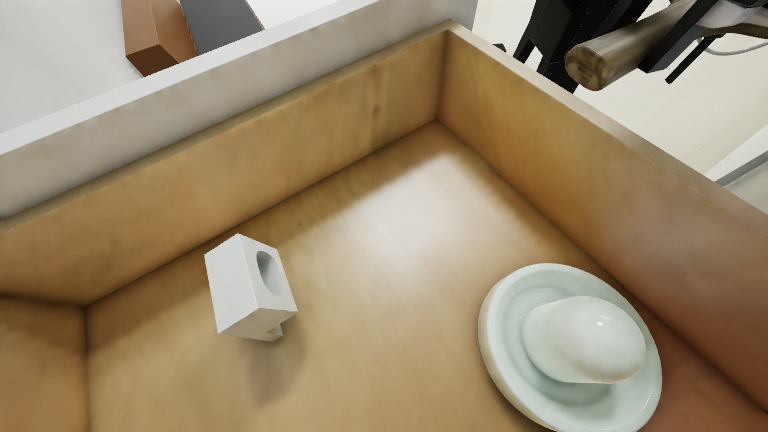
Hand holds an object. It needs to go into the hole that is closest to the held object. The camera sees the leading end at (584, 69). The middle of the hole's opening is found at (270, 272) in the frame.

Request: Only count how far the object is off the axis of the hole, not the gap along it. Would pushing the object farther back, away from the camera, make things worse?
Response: Yes

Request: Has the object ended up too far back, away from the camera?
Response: Yes

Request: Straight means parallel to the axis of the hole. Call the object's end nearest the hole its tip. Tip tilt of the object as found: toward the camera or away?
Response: As found, the tip is tilted 3° toward the camera.

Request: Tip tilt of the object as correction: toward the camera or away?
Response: As correction, the tip should be tilted 3° away from the camera.

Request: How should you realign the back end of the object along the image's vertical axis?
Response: Tilt it up

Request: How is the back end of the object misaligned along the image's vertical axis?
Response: Tilted down

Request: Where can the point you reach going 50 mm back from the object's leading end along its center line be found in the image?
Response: (655, 35)

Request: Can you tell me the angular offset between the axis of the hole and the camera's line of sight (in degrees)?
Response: 62°

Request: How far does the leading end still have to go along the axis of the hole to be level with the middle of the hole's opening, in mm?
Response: 234 mm

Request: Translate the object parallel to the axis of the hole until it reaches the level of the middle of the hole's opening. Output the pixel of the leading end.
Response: (270, 269)

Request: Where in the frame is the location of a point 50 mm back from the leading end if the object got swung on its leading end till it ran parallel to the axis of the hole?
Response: (655, 23)

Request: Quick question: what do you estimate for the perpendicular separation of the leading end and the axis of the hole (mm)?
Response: 3 mm
